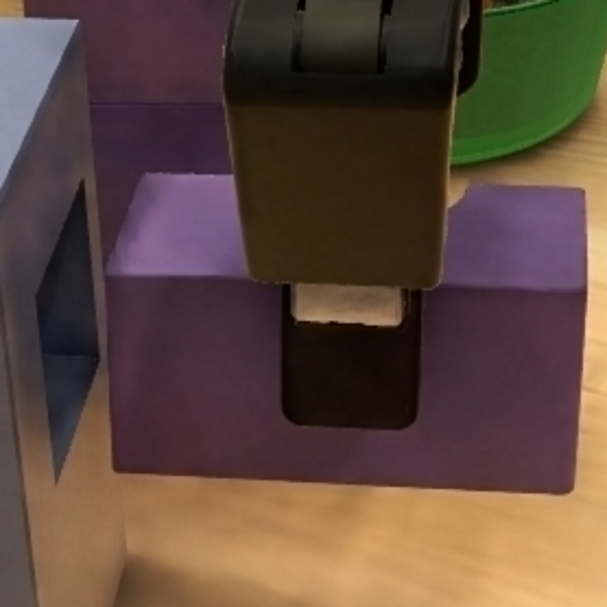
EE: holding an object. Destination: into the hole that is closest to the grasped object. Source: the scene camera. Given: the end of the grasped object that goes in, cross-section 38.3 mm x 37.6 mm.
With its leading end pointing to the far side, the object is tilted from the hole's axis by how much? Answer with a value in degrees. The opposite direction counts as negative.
-1
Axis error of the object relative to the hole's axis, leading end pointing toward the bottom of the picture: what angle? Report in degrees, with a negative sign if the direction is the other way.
0
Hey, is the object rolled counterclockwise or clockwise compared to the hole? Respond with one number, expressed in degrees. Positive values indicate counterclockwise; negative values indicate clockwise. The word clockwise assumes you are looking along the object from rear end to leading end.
-5
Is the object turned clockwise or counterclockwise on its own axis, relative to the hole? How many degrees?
clockwise, 5°
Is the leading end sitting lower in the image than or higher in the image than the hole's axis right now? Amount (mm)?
higher, 2.1 mm
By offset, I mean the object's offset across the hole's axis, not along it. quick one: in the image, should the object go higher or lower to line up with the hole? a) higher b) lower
b
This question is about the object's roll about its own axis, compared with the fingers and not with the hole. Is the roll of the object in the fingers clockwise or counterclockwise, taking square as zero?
clockwise
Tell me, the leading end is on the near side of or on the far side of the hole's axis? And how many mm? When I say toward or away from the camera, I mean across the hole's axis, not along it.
far side, 0.3 mm
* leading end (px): (125, 320)
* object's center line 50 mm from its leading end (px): (421, 333)
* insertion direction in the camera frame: [-0.99, -0.05, 0.14]
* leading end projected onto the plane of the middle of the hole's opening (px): (70, 317)
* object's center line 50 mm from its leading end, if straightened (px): (421, 334)
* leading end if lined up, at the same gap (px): (124, 332)
